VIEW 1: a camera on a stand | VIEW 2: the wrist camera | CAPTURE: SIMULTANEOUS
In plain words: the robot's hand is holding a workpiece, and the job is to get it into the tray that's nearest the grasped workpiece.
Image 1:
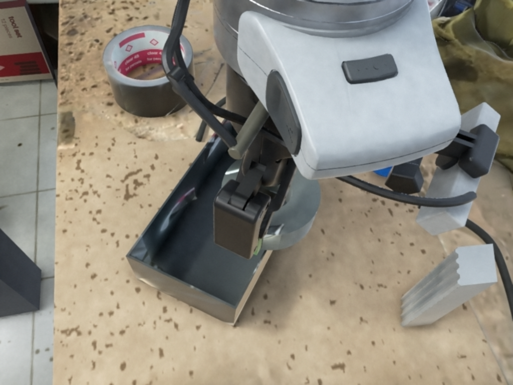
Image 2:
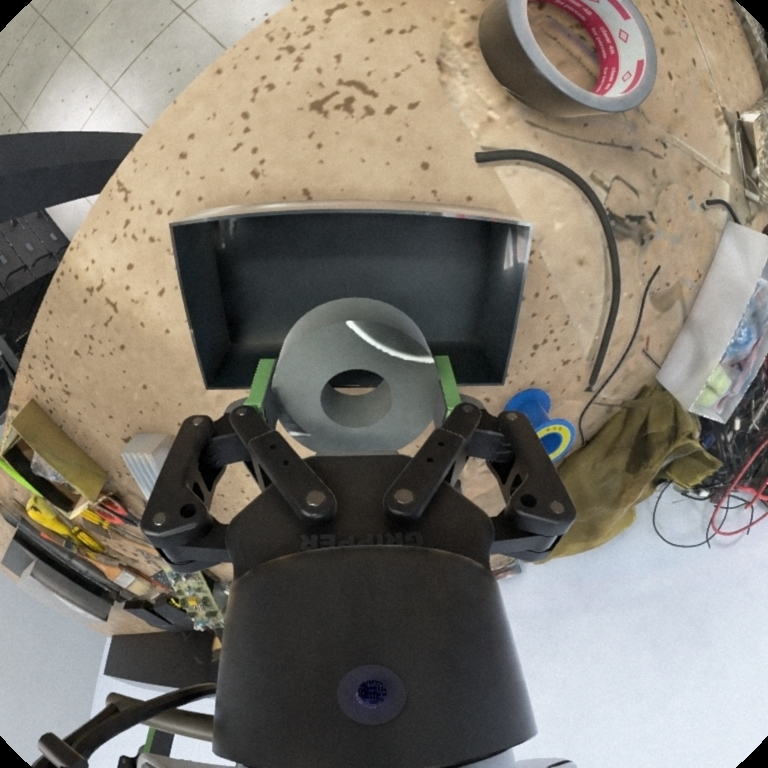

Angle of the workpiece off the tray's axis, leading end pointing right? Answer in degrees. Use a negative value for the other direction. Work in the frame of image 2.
0

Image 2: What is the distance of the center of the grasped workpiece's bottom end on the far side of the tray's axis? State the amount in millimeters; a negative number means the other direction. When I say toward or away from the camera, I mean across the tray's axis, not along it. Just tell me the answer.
+33.1

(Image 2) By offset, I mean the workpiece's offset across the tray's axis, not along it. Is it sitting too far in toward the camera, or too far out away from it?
Too far out away from it
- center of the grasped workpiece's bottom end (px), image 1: [268, 207]
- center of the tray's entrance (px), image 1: [233, 195]
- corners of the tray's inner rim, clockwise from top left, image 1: [232, 109], [320, 145], [234, 309], [129, 255]
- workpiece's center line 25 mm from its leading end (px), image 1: [271, 191]
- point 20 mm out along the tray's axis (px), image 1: [233, 183]
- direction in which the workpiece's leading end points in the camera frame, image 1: [-0.06, 0.53, 0.85]
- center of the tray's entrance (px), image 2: [353, 306]
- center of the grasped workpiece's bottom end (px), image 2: [355, 368]
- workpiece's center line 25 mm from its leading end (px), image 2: [356, 396]
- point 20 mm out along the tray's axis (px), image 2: [354, 322]
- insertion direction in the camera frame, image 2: [-0.09, -0.55, 0.83]
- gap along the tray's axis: 5.2 mm
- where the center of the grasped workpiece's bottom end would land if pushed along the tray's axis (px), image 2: [354, 363]
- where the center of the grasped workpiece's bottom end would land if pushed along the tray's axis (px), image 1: [267, 210]
